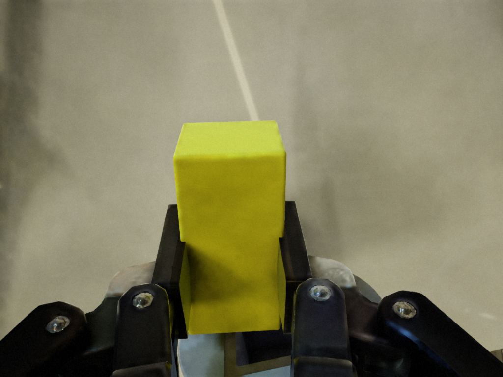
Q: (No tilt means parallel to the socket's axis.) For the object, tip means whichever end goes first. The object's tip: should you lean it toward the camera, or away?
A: toward

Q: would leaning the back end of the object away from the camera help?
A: yes

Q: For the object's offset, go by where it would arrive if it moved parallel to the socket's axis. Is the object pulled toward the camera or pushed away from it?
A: pushed

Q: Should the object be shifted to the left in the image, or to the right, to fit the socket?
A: It should be shifted to the right.

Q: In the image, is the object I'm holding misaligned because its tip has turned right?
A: No
